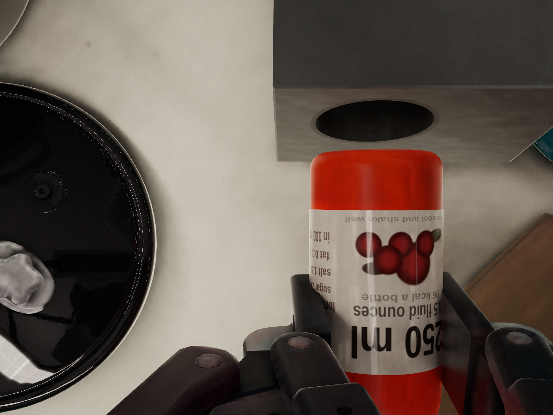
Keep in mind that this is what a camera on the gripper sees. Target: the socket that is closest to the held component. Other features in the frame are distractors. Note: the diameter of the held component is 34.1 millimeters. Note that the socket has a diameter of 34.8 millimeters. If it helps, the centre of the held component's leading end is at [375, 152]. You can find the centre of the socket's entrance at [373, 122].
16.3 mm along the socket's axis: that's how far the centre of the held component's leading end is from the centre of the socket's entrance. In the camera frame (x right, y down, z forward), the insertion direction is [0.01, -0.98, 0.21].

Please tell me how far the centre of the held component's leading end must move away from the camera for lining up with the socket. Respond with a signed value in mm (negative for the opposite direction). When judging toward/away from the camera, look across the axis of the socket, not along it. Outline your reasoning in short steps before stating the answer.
Leading end at [375, 152], socket at [373, 122]
Gap along the axis ≈ 16.3 mm
Pushed straight in, it lands at [373, 93]
Its miss has a component of 29.3 px towards the camera
Scale that way ≈ 1.32 px/mm
Offset = 29.3 / 1.32 = 22.2 mm
So: 22.2
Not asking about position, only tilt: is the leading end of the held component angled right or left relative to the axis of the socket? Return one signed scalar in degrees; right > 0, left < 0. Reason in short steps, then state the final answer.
Leading end at [375, 152]
50 mm back along its center line: [374, 344]
If it were straight, that would be at [380, 350]
The difference has a component of 5.5 px left
At about 4.04 px/mm, that's 5.5 / 4.04 = 1.4 mm
Its back end leans asin(1.4 / 50) = 2° that way, so its leading end points right
So: 2
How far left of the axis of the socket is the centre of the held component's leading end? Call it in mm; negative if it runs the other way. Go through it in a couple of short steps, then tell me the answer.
Leading end at [375, 152], socket at [373, 122]
Gap along the axis ≈ 16.3 mm
Pushed straight in, it lands at [373, 93]
Its miss has a component of 0.8 px right
Scale that way ≈ 3.61 px/mm
Offset = 0.8 / 3.61 = 0.2 mm
So: -0.2
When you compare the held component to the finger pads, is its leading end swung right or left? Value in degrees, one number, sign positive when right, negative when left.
1
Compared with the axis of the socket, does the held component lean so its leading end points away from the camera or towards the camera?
towards
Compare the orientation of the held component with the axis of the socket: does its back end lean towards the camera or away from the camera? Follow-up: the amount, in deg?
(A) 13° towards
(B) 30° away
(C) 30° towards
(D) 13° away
D
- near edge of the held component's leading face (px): [374, 147]
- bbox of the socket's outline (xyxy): [315, 100, 433, 141]
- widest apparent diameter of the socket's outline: 119 px
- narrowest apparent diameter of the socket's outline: 41 px
